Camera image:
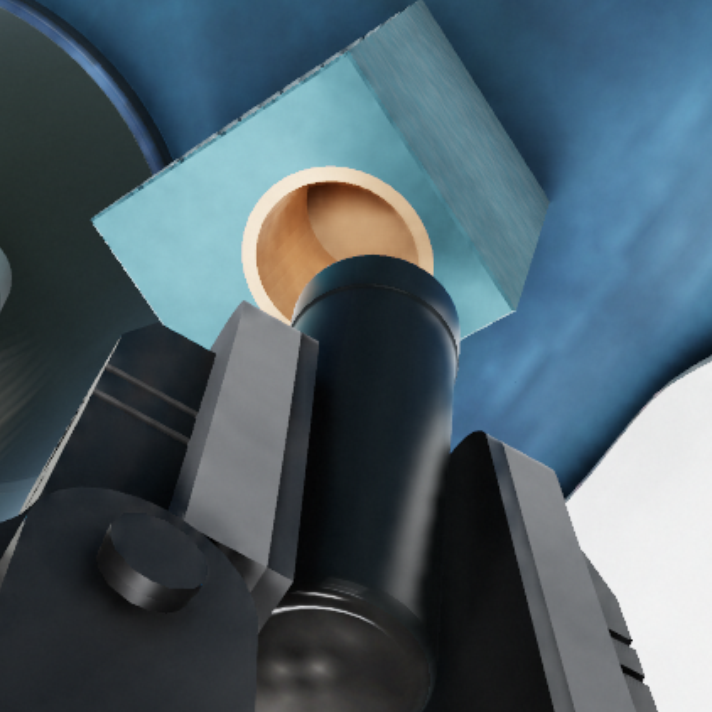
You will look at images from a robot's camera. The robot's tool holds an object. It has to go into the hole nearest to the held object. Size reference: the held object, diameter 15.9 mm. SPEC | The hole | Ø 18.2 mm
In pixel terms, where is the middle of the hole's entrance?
(336, 262)
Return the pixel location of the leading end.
(376, 327)
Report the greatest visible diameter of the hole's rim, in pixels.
168
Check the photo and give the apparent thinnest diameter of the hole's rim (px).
153
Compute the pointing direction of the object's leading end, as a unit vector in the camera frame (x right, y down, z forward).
[0.09, -0.45, 0.89]
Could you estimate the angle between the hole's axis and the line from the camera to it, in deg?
24
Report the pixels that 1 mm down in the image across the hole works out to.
8.7
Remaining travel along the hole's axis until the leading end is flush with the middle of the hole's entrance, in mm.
16 mm
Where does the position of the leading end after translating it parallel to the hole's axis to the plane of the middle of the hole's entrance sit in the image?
(408, 271)
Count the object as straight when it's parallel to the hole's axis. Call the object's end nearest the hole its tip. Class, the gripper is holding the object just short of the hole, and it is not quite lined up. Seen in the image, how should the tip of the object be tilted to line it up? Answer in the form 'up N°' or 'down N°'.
down 8°
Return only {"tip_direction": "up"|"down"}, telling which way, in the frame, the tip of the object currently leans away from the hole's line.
{"tip_direction": "up"}
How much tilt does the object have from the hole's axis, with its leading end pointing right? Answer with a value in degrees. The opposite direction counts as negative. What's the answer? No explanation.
-8
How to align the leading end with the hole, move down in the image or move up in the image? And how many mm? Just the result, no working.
0 mm
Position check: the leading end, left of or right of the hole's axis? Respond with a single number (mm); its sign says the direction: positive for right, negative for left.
8
